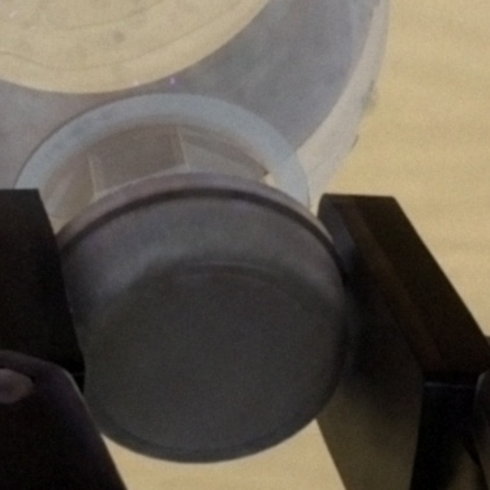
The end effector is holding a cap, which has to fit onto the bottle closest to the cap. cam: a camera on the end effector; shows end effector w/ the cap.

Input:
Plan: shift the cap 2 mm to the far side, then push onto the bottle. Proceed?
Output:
Yes. It's already straight, so go ahead.

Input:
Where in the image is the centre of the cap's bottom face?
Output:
x=184, y=293

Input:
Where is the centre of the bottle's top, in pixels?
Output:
x=174, y=266

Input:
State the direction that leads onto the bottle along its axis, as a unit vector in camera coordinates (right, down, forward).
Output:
[-0.01, -0.54, 0.84]

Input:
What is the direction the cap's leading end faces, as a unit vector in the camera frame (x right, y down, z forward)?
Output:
[-0.01, -0.52, 0.85]

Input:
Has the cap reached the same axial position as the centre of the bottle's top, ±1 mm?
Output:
No

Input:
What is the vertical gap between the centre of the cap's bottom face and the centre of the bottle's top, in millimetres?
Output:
7

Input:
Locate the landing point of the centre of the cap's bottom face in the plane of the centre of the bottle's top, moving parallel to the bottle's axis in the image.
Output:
x=174, y=248
